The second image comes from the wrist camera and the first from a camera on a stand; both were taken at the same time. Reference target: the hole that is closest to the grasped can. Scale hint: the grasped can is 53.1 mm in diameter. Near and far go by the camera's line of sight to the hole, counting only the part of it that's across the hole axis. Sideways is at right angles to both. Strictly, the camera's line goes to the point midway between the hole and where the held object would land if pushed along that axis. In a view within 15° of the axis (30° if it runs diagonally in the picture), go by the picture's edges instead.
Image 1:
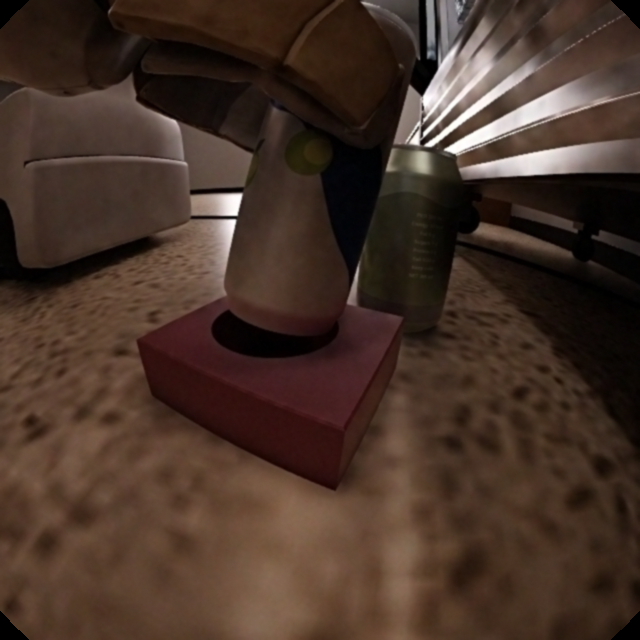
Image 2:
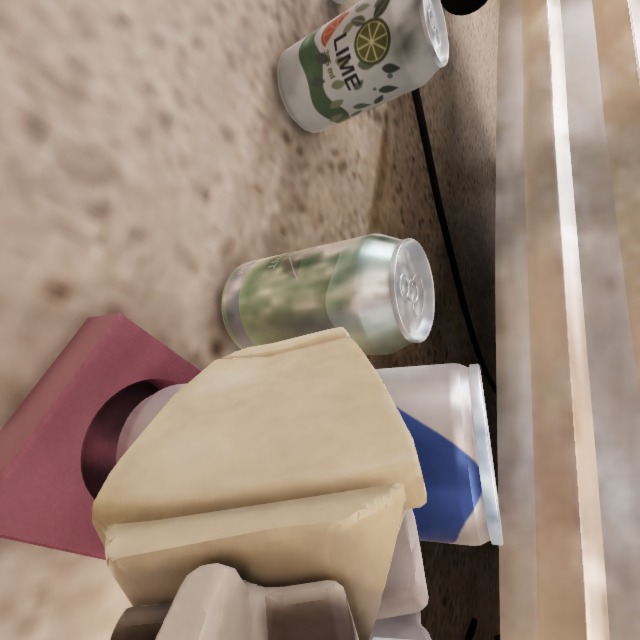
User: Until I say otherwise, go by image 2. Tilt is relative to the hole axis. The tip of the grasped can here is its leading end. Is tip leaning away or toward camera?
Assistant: toward
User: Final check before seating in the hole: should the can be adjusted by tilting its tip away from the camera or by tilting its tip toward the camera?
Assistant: It should be adjusted by tilting its tip 10° away from the camera.
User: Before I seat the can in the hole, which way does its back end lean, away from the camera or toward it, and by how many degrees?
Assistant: Away from the camera, by 10 degrees.
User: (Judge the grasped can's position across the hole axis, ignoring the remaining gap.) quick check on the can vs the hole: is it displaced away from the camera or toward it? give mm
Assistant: away from the camera, 2 mm
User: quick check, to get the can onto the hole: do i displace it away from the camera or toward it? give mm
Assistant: toward the camera, 2 mm
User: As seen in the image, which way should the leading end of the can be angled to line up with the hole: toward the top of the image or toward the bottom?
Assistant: top
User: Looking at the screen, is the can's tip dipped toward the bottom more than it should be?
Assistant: Yes
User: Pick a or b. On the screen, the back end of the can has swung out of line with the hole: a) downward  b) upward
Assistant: b
